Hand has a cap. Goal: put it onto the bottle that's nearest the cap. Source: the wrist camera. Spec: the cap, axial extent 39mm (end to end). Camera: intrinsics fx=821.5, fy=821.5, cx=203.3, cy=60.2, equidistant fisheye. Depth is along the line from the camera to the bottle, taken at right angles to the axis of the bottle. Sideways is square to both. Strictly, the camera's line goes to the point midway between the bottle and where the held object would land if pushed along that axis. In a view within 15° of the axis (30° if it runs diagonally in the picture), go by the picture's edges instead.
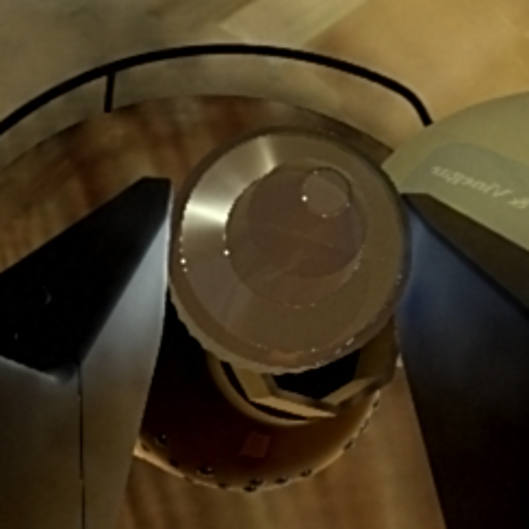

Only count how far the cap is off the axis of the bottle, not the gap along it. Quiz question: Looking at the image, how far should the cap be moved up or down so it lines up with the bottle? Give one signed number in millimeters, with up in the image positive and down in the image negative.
-11.1 mm
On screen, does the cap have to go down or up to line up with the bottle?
Down
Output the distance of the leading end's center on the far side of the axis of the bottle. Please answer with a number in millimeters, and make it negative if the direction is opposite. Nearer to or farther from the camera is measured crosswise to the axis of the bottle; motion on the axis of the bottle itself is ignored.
-3.1
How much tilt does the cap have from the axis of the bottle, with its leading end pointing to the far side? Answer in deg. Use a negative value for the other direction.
+9
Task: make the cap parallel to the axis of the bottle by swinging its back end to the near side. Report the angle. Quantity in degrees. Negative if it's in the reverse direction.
-9
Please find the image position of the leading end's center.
[276, 264]
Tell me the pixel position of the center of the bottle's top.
[326, 327]
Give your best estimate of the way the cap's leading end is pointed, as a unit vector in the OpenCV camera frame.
[-0.03, 0.41, 0.91]
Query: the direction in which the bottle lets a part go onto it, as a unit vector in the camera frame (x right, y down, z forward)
[-0.19, 0.42, 0.89]
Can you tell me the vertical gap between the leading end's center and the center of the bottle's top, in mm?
2.8
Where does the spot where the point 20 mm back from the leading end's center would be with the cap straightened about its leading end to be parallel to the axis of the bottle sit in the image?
[324, 230]
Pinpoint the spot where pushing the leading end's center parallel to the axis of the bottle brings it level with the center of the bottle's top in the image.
[271, 268]
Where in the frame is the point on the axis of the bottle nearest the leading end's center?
[333, 324]
